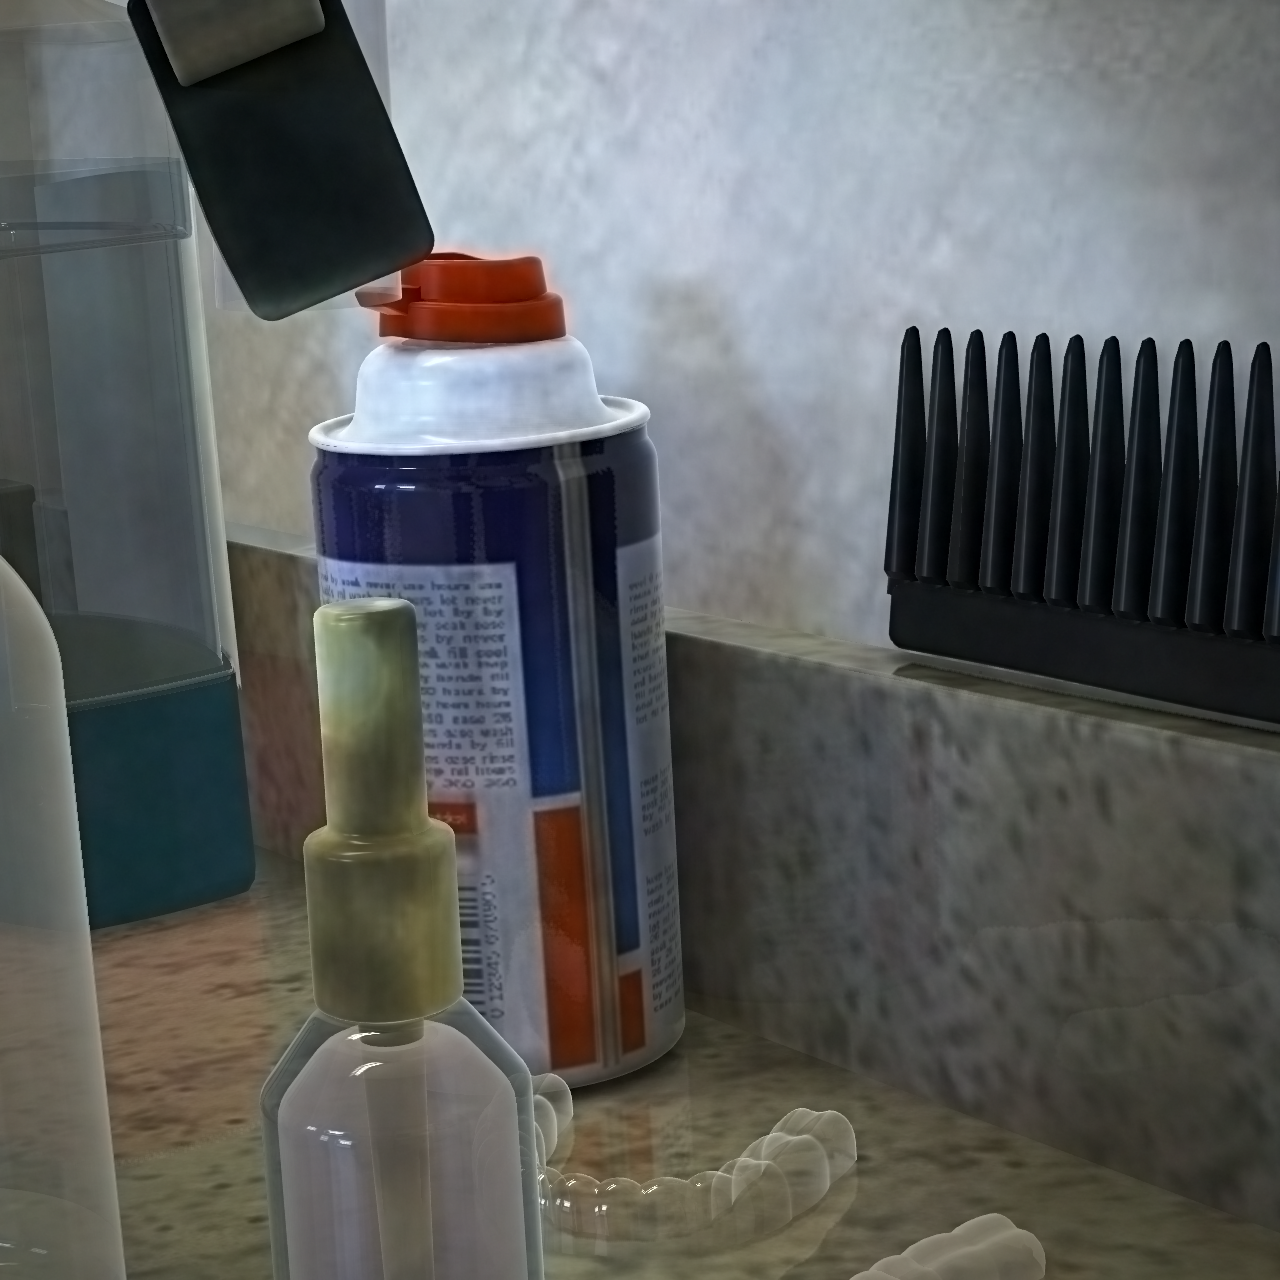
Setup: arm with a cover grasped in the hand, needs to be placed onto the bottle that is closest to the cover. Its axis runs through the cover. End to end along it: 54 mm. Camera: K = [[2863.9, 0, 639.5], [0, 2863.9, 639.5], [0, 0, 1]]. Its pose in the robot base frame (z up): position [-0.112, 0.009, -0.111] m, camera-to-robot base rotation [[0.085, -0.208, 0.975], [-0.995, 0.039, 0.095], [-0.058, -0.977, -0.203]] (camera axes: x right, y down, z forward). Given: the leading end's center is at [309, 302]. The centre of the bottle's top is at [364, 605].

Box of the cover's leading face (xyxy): [216, 292, 402, 312]
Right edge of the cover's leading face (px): [403, 297]
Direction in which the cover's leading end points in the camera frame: [0.04, 0.98, 0.21]
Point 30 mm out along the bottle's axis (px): [343, 349]
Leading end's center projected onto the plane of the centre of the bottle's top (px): [334, 611]
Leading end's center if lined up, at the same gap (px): [339, 298]

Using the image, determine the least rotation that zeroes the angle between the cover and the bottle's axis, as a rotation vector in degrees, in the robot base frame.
[-1, 0, 0]

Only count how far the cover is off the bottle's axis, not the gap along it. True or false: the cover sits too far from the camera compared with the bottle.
False

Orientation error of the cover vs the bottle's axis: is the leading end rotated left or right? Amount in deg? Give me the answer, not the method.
Left, 0.8 degrees

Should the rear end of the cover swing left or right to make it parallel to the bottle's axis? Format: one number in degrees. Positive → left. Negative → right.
+0.8

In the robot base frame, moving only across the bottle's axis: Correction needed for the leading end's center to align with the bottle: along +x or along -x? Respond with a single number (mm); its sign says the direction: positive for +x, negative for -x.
+3.2

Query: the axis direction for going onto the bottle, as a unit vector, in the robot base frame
[0.00, 0.00, -1.00]

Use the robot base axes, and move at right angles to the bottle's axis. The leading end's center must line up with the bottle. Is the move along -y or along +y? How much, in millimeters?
-y, 2.9 mm

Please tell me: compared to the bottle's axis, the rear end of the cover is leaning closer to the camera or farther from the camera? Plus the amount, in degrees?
Closer, 0.6 degrees
